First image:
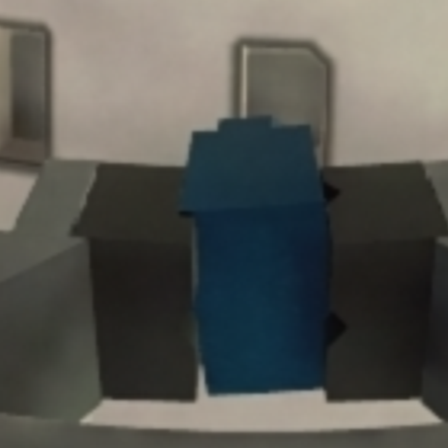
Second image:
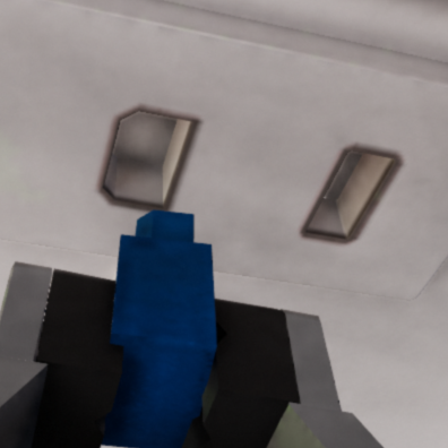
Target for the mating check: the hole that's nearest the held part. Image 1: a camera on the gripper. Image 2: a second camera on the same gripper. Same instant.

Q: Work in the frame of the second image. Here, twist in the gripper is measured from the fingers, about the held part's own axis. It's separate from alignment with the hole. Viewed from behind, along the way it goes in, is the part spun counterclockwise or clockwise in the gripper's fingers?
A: counterclockwise
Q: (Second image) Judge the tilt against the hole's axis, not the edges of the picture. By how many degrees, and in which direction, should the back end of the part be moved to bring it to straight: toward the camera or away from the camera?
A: 6°, away from the camera
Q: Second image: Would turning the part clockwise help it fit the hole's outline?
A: Yes.
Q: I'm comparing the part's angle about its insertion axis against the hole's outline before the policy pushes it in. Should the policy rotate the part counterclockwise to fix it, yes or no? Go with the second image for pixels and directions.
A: No.
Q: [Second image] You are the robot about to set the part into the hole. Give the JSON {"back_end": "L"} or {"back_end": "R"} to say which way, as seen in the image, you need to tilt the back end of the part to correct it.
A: {"back_end": "R"}
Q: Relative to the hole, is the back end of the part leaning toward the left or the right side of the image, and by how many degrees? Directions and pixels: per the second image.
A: Toward the left side, 2 degrees
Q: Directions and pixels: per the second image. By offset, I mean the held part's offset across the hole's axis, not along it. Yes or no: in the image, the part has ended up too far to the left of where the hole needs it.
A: No
